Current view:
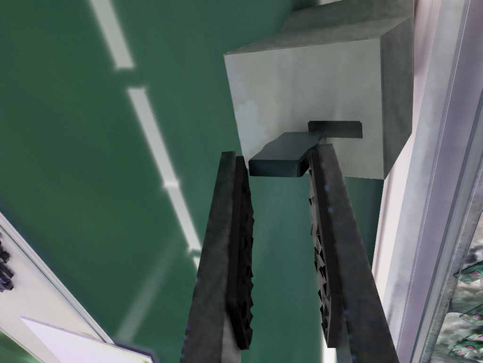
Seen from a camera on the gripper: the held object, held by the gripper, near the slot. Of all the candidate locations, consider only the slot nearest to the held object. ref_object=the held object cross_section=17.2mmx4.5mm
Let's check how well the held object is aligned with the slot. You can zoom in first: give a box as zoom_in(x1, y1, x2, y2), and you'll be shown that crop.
zoom_in(210, 60, 390, 240)
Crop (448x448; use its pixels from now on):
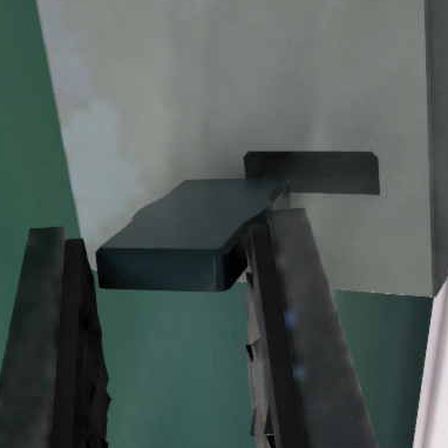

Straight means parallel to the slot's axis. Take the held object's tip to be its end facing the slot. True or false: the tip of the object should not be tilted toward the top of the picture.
False

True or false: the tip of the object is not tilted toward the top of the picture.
True

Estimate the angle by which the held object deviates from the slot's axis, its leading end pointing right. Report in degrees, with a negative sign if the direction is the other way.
-8

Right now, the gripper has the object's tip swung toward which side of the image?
Left

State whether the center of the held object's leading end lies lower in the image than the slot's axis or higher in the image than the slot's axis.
lower

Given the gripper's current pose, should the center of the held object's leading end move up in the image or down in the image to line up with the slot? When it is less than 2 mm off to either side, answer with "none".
up

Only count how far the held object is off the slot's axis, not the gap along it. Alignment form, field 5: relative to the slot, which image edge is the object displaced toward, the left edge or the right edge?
Left edge
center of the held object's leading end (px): [236, 193]
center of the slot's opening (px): [309, 172]
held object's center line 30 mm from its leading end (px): [166, 261]
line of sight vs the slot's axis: 28 degrees
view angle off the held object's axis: 21 degrees
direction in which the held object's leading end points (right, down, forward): [0.40, -0.34, 0.85]
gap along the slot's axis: 3.8 mm
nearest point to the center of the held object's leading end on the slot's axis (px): [299, 182]
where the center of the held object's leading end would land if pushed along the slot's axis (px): [247, 184]
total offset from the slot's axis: 9.3 mm
